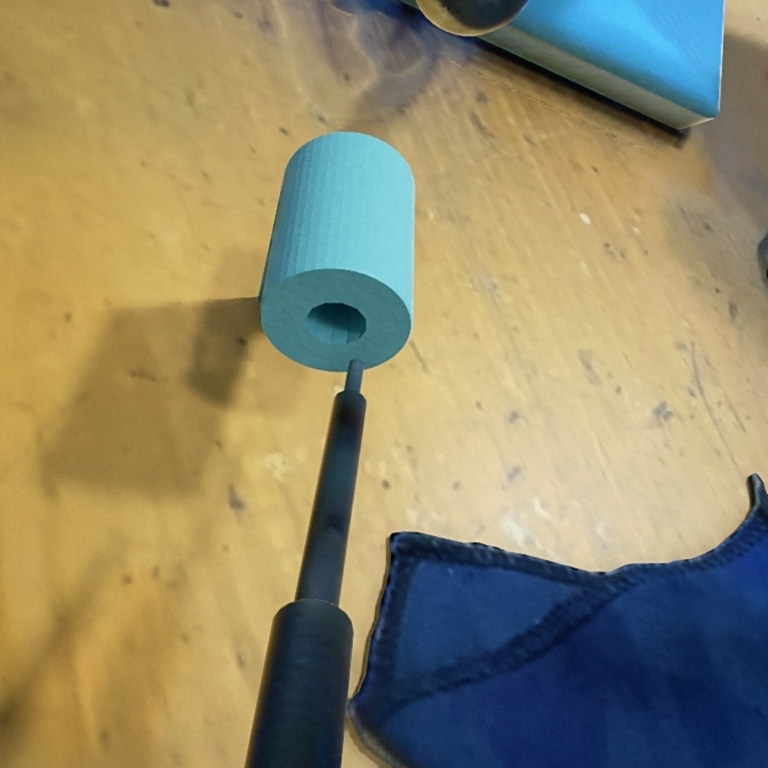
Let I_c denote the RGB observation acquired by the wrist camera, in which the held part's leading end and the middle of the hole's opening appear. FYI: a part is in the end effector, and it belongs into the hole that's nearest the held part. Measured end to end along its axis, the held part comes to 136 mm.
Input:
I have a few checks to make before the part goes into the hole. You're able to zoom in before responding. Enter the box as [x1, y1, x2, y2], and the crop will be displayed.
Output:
[210, 240, 540, 570]
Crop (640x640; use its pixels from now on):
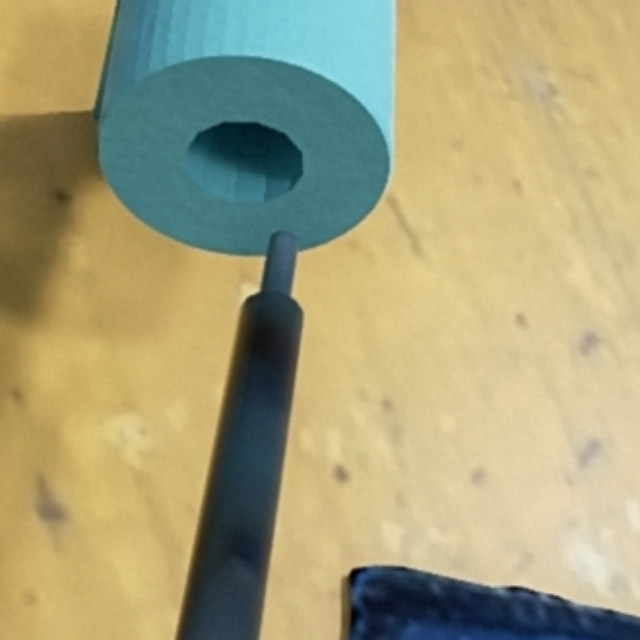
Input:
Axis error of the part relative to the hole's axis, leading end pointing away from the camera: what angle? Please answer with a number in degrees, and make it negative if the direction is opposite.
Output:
14
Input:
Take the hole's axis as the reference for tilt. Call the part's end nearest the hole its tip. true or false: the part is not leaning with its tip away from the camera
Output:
false
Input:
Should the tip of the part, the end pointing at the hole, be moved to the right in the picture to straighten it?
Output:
No
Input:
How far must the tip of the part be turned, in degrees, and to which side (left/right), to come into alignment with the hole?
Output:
3 degrees, left
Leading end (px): [283, 243]
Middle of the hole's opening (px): [244, 163]
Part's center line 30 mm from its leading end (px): [243, 525]
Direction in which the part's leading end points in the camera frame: [0.06, -0.59, 0.81]
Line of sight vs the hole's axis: 47°
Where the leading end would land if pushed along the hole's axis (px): [289, 166]
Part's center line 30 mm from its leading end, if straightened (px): [258, 599]
